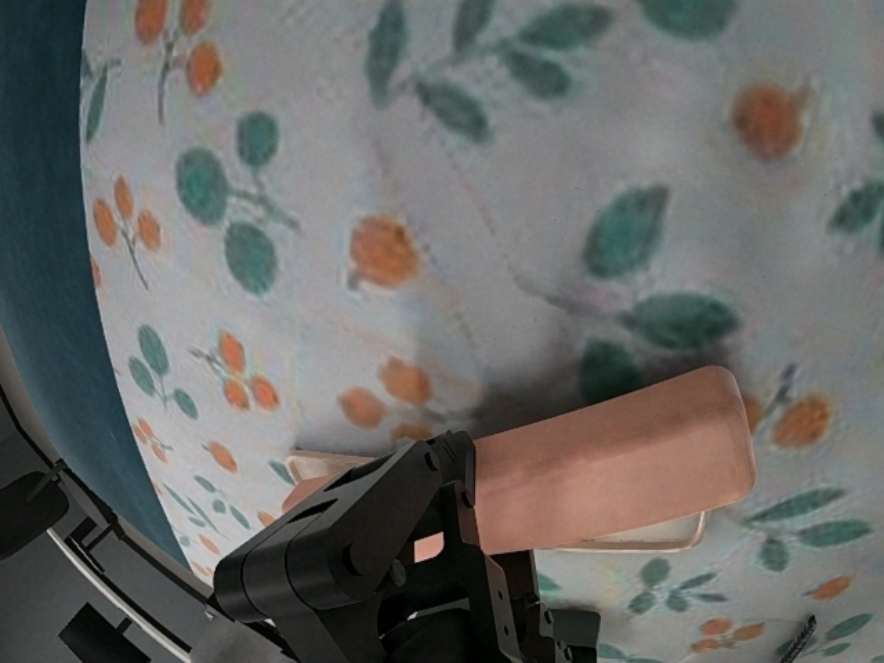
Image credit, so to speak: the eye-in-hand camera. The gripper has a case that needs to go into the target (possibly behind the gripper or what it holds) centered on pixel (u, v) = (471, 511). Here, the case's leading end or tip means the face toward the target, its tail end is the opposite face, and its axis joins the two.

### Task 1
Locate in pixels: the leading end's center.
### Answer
[481, 487]

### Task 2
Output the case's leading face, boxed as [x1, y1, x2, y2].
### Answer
[290, 356, 752, 543]

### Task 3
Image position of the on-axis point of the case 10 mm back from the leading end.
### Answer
[474, 505]

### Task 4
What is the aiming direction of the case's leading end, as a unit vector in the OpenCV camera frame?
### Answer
[0.32, -0.40, 0.86]

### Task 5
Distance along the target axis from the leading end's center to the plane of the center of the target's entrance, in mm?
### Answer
8.0 mm

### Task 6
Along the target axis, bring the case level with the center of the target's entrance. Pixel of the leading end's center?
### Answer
[487, 473]

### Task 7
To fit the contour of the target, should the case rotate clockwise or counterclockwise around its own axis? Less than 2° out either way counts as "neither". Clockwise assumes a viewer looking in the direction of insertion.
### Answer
clockwise

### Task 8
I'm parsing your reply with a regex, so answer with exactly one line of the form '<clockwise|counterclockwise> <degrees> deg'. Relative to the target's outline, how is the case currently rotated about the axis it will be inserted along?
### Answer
counterclockwise 17 deg

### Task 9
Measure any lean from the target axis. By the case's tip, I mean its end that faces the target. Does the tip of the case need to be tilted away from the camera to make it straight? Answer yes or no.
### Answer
no

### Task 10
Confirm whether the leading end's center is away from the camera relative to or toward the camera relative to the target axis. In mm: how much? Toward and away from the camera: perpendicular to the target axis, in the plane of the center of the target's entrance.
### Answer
toward, 27.8 mm

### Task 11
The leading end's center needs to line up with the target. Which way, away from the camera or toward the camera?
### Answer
away
